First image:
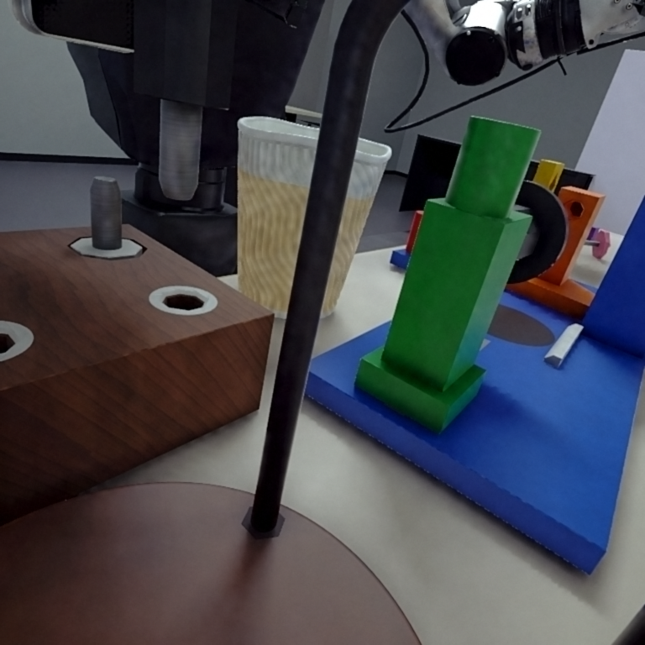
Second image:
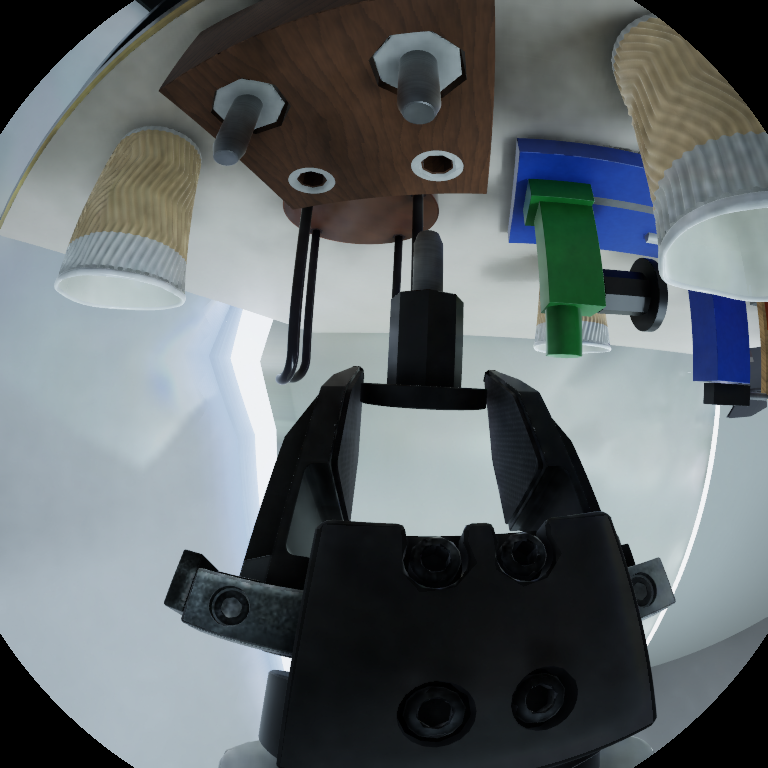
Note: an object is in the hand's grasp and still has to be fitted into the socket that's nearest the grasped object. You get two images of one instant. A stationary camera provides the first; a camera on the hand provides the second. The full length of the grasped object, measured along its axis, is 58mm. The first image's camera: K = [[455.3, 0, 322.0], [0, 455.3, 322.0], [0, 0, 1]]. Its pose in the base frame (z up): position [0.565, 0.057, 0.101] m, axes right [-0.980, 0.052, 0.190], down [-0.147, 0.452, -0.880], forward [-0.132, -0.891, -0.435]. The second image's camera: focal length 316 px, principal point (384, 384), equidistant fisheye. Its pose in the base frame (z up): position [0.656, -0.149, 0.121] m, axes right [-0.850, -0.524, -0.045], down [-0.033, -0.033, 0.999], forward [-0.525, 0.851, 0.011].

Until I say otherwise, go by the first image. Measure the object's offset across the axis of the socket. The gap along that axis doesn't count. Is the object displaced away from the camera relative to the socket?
No

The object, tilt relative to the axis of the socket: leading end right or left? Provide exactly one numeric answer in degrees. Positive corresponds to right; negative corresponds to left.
0
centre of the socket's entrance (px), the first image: (183, 299)
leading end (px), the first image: (177, 196)
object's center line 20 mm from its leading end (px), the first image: (181, 117)
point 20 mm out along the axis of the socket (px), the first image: (187, 236)
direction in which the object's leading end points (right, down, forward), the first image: [-0.18, 0.88, 0.43]
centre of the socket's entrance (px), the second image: (437, 166)
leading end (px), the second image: (428, 234)
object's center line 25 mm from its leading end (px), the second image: (427, 302)
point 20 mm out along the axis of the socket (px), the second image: (438, 208)
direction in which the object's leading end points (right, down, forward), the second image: [0.05, -1.00, 0.00]
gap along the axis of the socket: 31.3 mm
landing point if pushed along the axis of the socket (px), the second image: (428, 165)
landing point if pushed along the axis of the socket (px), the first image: (172, 300)

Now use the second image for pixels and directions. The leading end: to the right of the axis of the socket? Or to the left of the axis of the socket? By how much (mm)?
3.5 mm left

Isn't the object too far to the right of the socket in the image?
No
